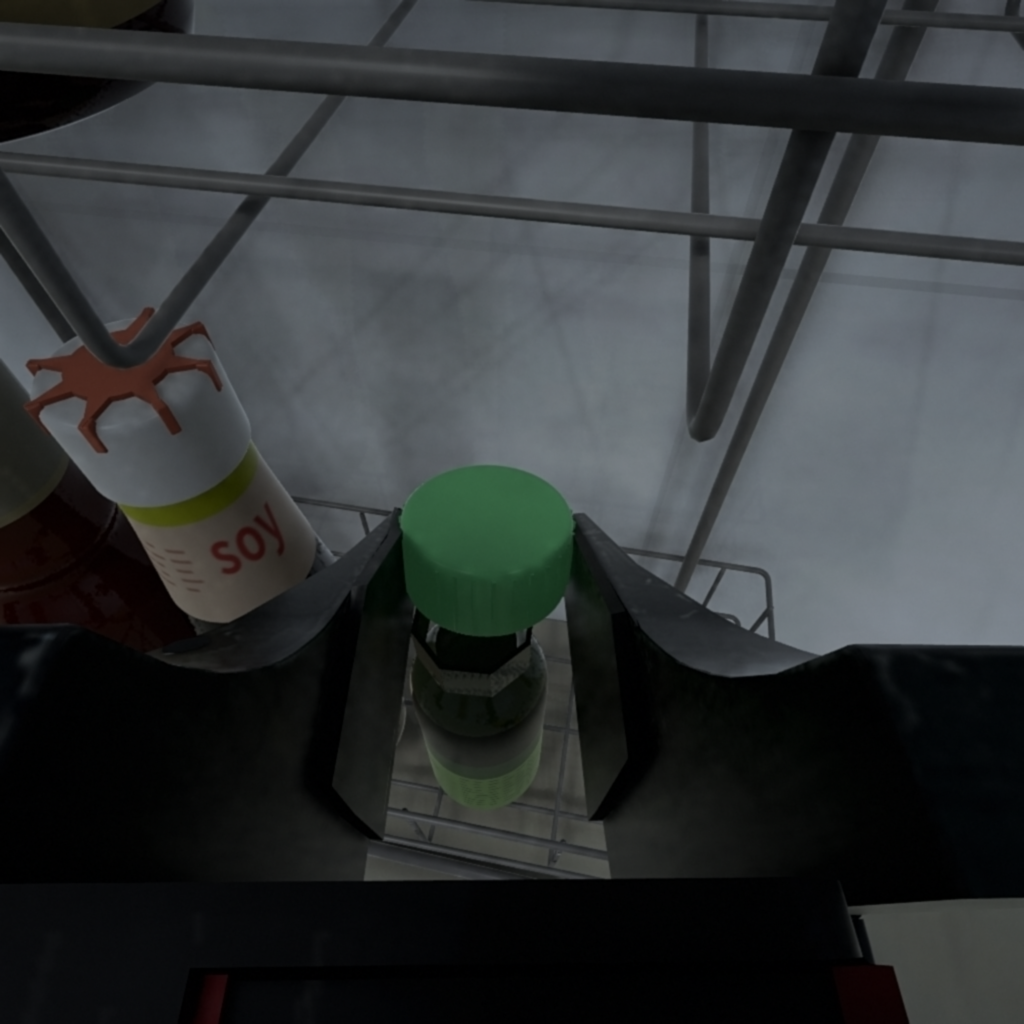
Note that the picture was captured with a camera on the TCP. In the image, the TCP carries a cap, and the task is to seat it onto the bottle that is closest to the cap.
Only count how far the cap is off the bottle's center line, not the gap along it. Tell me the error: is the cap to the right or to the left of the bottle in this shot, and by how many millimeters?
To the right, 3.6 millimeters
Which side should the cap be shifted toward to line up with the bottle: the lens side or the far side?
the lens side
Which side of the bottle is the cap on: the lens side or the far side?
the far side
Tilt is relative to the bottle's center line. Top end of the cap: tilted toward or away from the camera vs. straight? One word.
away
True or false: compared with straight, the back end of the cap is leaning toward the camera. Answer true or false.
false
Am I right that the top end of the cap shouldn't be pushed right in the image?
Yes
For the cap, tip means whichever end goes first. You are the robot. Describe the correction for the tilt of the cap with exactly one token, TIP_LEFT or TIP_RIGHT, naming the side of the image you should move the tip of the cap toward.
TIP_RIGHT
